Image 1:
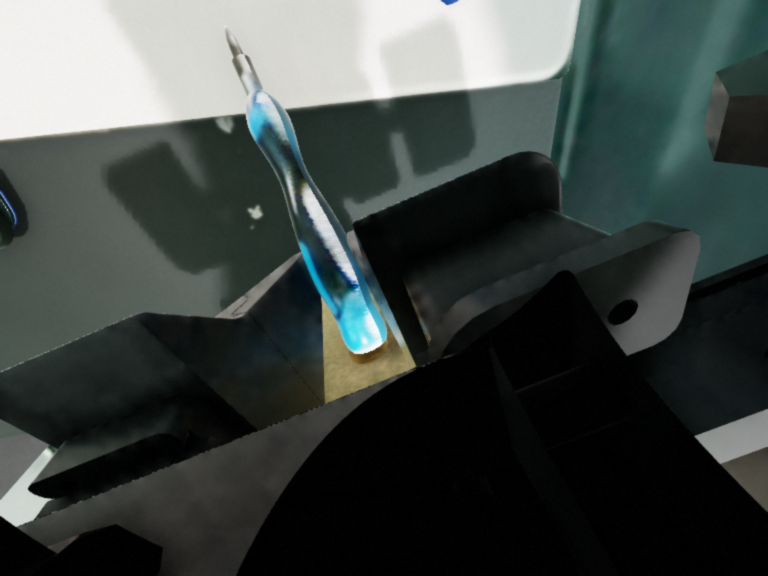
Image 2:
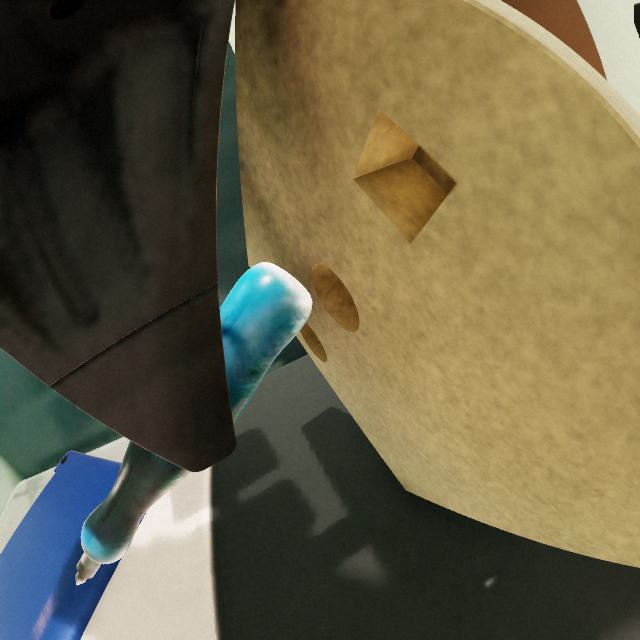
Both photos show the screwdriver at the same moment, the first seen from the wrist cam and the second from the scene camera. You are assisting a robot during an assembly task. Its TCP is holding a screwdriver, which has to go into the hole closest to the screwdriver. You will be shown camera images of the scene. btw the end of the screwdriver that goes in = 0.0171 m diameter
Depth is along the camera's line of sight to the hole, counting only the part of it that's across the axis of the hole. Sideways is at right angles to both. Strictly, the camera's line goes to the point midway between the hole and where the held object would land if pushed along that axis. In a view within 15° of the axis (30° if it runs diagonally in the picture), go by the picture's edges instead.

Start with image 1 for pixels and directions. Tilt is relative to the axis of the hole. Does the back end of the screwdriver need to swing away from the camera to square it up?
No

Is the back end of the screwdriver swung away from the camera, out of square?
Yes

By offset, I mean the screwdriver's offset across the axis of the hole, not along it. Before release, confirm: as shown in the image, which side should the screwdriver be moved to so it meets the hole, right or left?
Left

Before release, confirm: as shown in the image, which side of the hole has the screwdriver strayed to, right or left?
Right

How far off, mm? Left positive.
-1.3 mm

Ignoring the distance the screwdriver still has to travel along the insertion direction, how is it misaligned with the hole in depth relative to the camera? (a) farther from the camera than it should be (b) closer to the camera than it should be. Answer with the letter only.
b

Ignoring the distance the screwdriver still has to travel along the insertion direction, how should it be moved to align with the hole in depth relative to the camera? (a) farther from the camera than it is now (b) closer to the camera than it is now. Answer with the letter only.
a
